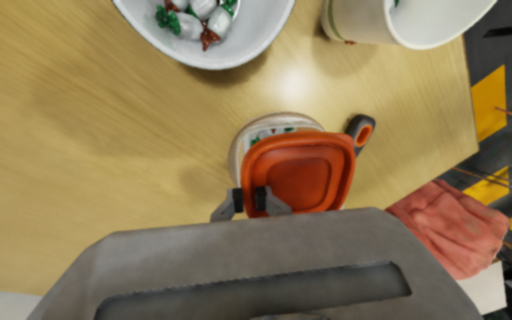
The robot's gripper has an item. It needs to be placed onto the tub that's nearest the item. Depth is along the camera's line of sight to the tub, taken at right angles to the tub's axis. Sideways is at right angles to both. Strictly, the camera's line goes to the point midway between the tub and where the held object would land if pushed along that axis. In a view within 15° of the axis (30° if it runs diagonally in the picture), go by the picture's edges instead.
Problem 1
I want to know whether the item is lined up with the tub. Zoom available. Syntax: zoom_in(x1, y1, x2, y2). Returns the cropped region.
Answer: zoom_in(190, 100, 370, 280)
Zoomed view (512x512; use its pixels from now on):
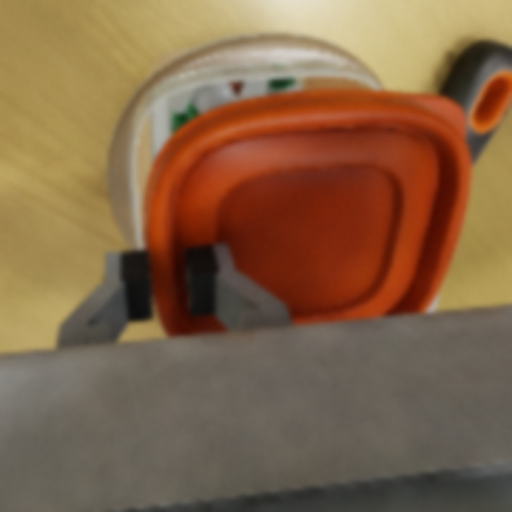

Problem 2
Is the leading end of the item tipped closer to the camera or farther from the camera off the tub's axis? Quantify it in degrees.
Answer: farther, 4°

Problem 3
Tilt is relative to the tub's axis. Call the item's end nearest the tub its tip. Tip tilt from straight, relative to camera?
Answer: 4° away from the camera.
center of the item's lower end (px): (304, 232)
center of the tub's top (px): (261, 195)
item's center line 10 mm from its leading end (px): (313, 249)
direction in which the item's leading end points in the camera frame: [-0.11, -0.48, 0.87]
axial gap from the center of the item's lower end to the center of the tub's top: 25.6 mm
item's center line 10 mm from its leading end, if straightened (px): (314, 250)
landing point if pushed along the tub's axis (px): (282, 193)
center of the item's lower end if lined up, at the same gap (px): (280, 234)
